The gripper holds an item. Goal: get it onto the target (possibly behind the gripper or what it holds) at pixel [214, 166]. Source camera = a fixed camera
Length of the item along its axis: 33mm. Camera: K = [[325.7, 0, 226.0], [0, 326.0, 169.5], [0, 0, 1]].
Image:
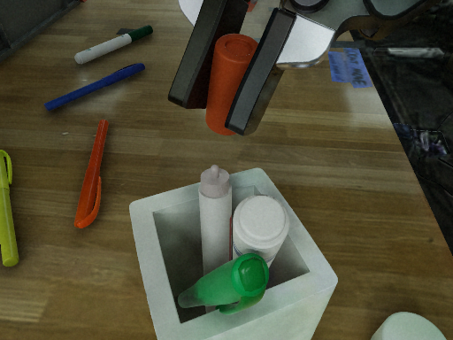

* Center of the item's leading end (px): (225, 120)
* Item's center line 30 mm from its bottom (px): (237, 54)
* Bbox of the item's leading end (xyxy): [205, 105, 245, 135]
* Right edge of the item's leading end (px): (245, 121)
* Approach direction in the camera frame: [0.00, 0.72, 0.69]
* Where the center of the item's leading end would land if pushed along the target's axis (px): (225, 153)
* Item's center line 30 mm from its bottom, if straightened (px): (225, 44)
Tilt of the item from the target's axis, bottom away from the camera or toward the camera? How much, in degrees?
Away, 12°
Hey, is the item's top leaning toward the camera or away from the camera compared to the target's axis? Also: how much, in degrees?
Toward, 12°
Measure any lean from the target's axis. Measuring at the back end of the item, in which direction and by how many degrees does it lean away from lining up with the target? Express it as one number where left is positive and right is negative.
-7°
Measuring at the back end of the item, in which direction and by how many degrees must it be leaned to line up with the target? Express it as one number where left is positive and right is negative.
+7°
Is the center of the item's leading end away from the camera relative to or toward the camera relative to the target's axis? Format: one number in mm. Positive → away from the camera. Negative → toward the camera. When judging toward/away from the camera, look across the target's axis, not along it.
+8.1
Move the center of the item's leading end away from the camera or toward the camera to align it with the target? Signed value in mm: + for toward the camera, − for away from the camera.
+8.1
